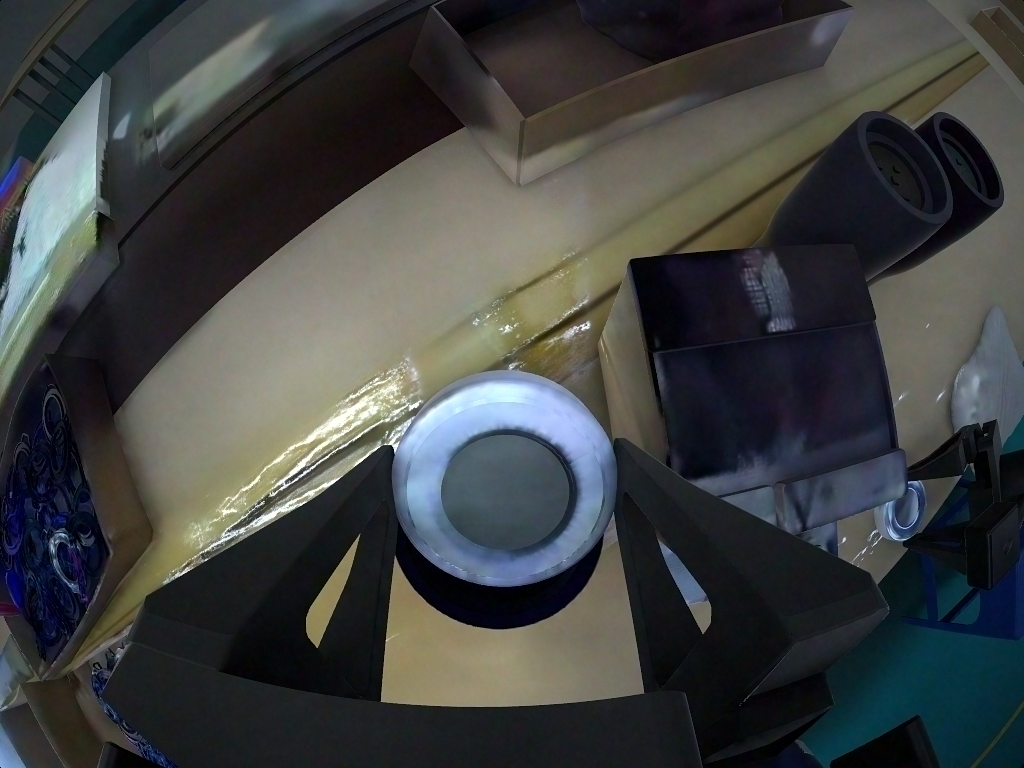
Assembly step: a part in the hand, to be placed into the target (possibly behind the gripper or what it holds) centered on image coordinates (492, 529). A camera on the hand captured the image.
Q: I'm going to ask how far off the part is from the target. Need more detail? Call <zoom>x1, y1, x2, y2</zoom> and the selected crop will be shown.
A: <zoom>220, 160, 790, 730</zoom>
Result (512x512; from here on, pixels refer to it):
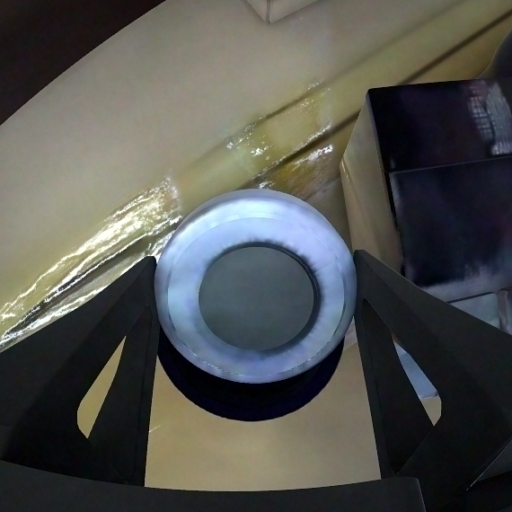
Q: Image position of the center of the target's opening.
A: (245, 332)
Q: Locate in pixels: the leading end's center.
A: (255, 282)
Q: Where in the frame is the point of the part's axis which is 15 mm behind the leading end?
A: (256, 302)
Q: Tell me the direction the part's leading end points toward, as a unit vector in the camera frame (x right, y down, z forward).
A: [-0.03, -0.19, 0.98]
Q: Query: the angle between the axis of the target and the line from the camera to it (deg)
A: 13.0°
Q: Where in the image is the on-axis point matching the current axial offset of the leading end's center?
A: (236, 343)
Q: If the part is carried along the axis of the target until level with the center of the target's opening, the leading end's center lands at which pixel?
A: (261, 279)
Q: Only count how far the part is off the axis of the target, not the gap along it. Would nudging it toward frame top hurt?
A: Yes
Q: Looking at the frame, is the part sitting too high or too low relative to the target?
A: Too high
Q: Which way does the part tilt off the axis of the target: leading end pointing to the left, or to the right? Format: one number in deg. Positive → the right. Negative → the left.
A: -6.8
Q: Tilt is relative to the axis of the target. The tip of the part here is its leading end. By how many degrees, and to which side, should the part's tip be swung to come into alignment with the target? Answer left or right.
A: 6.8 degrees, right
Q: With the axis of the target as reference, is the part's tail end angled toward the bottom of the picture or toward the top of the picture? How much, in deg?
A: down, 19.5°
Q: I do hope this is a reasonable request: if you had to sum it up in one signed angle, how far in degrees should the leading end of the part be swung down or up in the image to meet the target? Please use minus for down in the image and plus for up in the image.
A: -19.5°
